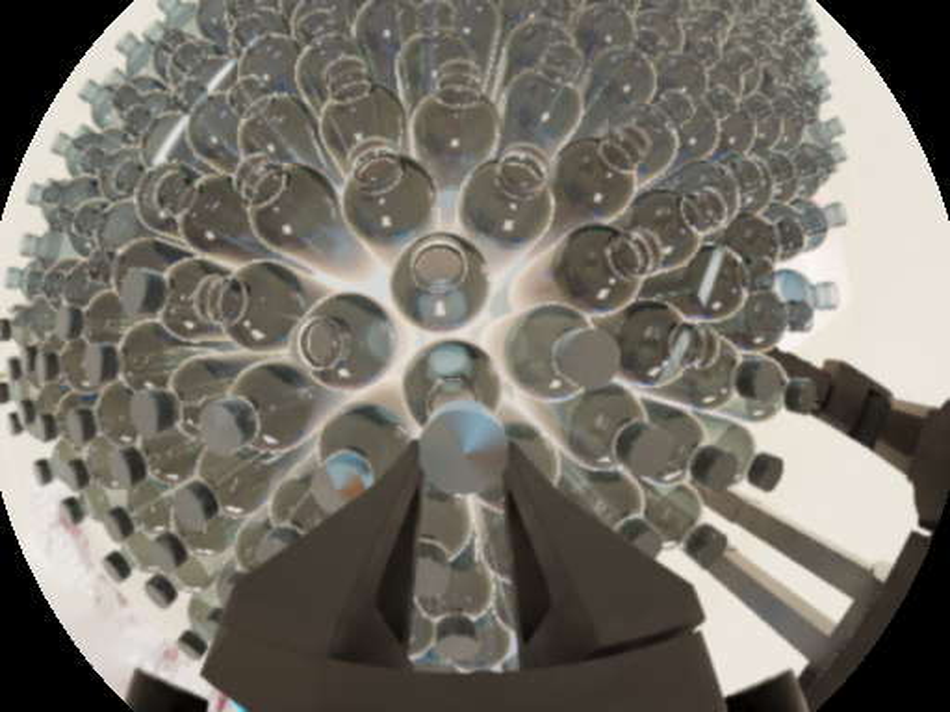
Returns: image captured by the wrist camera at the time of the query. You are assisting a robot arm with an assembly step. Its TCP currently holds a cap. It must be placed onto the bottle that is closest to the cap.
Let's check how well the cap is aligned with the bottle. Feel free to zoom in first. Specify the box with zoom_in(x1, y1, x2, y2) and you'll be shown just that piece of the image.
zoom_in(370, 320, 560, 510)
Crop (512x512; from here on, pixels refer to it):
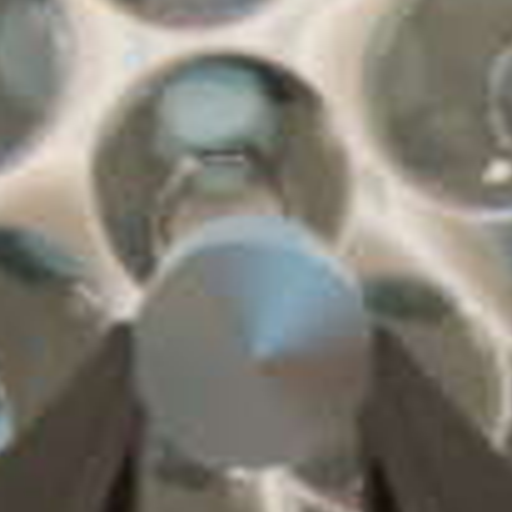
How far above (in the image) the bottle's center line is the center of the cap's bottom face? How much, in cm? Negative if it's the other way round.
-0.3
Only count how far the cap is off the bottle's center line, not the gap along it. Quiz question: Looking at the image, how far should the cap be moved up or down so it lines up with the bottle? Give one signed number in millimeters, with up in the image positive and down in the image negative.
+3 mm
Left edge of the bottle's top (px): (153, 241)
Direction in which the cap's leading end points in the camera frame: [-0.03, -0.04, 1.00]
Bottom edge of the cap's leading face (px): (253, 419)
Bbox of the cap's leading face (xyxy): [145, 213, 359, 418]
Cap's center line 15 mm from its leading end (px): (252, 356)
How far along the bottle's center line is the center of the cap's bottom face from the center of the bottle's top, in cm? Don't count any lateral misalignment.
Unclear when looking along the axis: roughly 1.8 to 3.4 cm. A side view would settle it.
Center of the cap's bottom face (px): (252, 319)
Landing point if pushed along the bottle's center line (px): (241, 260)
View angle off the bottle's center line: 12°
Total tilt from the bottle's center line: 3°
